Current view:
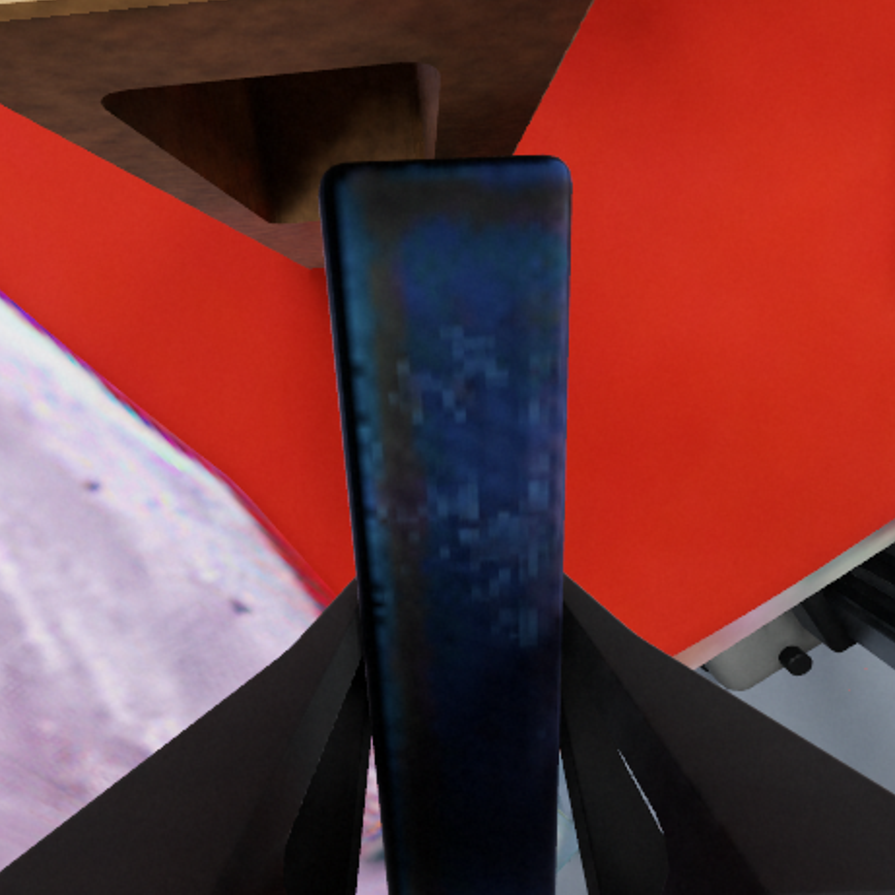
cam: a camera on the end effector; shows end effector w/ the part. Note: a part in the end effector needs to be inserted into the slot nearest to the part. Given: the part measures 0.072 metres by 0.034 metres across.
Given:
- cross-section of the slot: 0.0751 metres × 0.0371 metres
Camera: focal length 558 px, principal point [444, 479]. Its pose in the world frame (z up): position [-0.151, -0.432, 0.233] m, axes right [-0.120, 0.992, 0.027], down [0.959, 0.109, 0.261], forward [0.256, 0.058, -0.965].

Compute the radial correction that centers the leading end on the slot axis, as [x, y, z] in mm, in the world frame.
[4.2, -18.6, 9.1]
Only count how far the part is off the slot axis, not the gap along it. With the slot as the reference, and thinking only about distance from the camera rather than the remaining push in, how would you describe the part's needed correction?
Closer to the camera
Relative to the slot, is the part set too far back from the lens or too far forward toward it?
Too far back from the lens, 8.2 mm.
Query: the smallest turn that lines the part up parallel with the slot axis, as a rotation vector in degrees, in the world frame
[1, -2, 3]
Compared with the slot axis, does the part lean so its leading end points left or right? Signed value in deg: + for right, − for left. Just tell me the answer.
3.2
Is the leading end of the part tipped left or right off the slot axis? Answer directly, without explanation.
Right
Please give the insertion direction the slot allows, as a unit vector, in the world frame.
[-0.98, -0.22, 0.00]
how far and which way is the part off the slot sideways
19.5 mm right
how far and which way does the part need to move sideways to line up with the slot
19.5 mm left
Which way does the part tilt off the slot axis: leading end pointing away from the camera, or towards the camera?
Towards
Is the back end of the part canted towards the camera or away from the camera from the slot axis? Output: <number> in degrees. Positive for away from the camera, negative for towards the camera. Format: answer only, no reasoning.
2.4
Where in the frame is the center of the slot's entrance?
[324, 173]
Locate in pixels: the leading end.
[438, 201]
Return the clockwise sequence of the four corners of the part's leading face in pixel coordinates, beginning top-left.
[317, 157], [572, 147], [500, 223], [370, 229]
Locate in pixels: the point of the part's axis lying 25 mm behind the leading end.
[444, 339]
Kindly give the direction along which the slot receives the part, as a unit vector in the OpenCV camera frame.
[-0.10, -0.96, -0.26]
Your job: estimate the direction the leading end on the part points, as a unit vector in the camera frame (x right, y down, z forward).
[-0.04, -0.95, -0.30]
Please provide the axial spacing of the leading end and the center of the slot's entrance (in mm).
4.2
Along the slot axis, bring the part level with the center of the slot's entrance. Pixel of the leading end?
[436, 176]
